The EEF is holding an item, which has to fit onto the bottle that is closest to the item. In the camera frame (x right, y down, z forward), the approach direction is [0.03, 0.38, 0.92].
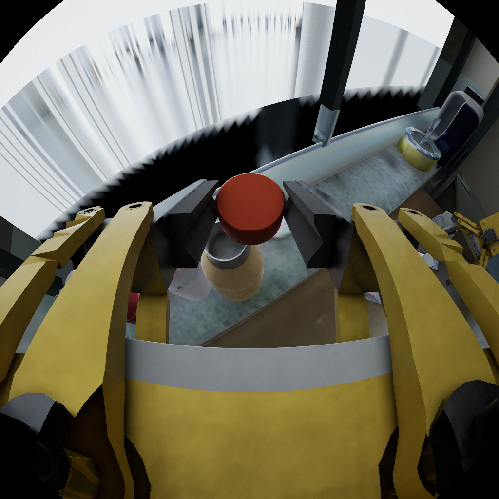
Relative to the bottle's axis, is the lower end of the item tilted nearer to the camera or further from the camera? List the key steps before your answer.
If it were straight, the item would be seen about 31° from end-on
It's seen about 26° from end-on
Its tail end leans 31 - 26 = 5° nearer to the camera, so its lower end points further from the camera
Final answer: Further
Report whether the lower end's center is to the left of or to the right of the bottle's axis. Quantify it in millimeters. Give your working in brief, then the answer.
Lower end at [250, 215], bottle at [225, 239]
Gap along the axis ≈ 27.8 mm
Pushed straight on, it lands at [251, 234]
Its miss has a component of 26.9 px to the right
Scale that way ≈ 1.33 px/mm
Offset = 26.9 / 1.33 = 20.2 mm
Final answer: 20.2 mm right
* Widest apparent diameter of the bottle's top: 47 px
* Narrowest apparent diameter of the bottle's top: 42 px
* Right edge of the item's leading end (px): [281, 210]
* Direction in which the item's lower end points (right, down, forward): [0.02, 0.29, 0.96]
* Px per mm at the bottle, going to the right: 1.3
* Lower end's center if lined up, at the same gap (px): [219, 221]
